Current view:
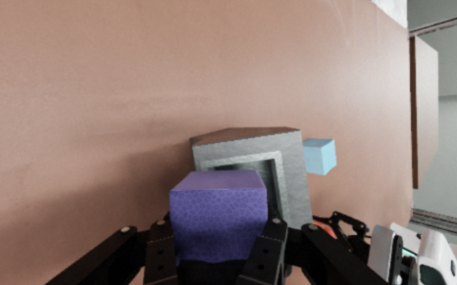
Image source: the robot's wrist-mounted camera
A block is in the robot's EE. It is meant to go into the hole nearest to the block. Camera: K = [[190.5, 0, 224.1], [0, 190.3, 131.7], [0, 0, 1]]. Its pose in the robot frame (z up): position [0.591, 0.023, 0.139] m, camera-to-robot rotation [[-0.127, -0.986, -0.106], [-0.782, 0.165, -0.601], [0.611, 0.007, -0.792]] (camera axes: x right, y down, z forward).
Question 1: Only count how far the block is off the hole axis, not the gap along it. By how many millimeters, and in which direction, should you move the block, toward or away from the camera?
7.8 mm toward the camera
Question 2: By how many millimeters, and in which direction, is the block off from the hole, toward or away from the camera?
7.8 mm away from the camera
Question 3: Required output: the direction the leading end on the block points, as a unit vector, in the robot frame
[-0.13, -0.64, -0.76]
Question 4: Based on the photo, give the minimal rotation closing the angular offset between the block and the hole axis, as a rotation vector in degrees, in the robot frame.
[-3, -3, 3]
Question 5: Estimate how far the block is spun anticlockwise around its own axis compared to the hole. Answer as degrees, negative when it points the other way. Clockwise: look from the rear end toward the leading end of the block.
-6
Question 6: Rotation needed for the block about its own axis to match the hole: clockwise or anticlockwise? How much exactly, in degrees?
6° anticlockwise
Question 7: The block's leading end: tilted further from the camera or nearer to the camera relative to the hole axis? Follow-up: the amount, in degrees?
5° further
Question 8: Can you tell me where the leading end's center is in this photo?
[224, 203]
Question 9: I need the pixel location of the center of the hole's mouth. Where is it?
[245, 196]
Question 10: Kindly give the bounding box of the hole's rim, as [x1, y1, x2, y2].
[207, 158, 284, 231]
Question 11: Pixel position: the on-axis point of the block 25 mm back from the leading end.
[222, 215]
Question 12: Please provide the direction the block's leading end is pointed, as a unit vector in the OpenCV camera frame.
[0.05, 0.02, 1.00]
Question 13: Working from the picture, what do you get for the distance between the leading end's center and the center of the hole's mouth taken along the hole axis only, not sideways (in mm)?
4.4
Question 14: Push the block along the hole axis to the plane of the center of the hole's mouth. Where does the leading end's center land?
[224, 201]
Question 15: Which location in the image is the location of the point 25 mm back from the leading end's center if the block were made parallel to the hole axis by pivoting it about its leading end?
[221, 217]
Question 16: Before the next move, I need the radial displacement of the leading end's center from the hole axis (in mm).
20.4
